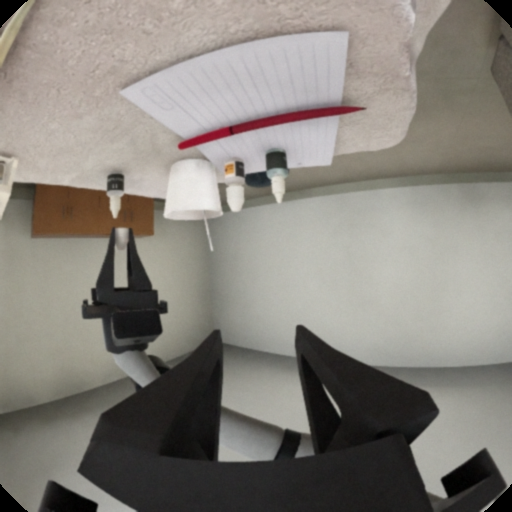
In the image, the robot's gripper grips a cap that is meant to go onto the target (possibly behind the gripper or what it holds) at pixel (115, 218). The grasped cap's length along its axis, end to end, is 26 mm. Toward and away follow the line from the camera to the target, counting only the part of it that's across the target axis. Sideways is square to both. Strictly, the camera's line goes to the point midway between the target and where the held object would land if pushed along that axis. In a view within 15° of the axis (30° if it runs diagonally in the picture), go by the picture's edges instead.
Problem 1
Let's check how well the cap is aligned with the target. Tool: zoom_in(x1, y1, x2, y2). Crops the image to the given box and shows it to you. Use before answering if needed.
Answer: zoom_in(60, 190, 160, 290)
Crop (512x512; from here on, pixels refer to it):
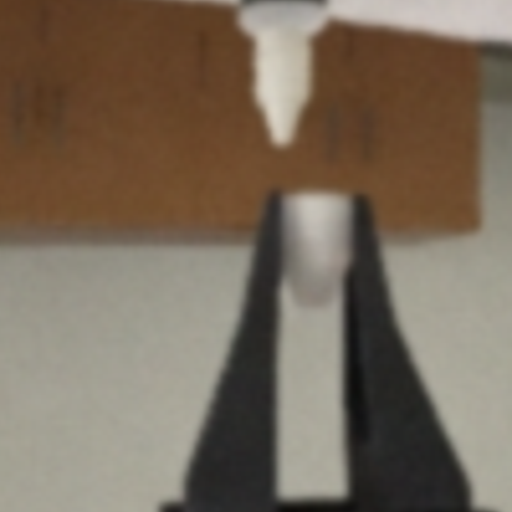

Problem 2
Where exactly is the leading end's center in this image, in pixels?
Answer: (313, 198)

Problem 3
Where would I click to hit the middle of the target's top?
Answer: (282, 143)

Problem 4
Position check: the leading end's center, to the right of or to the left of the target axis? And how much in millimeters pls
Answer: 8 mm right

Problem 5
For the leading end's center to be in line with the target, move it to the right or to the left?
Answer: left

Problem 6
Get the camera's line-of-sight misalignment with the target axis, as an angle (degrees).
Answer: 80

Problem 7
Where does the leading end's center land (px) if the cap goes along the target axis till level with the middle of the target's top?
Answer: (314, 149)

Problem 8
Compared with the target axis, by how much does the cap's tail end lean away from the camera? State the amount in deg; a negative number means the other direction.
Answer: -1

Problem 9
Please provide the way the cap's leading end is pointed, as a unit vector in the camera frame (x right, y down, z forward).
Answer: [-0.05, -1.00, 0.01]

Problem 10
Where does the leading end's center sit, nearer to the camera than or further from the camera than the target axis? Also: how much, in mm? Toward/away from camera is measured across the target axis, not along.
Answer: Can't tell exactly from this view: somewhere between 3 mm nearer and 25 mm further. A closer look or another angle would help.

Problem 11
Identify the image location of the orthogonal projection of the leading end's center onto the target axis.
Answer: (282, 194)
